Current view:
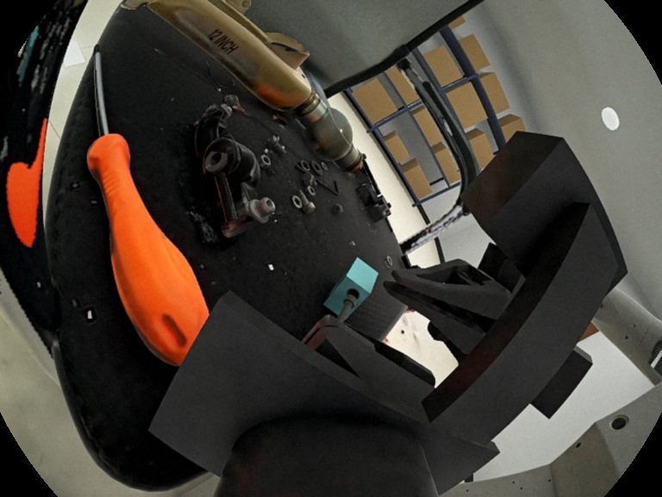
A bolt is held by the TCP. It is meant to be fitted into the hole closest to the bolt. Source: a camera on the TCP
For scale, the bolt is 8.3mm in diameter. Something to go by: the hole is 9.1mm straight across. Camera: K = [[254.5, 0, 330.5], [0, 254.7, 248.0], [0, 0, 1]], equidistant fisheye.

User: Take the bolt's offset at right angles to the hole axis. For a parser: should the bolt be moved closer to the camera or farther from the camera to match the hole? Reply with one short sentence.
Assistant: It should be moved farther from the camera.

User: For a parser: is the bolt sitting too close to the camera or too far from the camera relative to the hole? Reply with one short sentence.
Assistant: It is too close to the camera.

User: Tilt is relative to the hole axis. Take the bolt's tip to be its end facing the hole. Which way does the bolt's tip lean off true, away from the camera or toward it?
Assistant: Toward
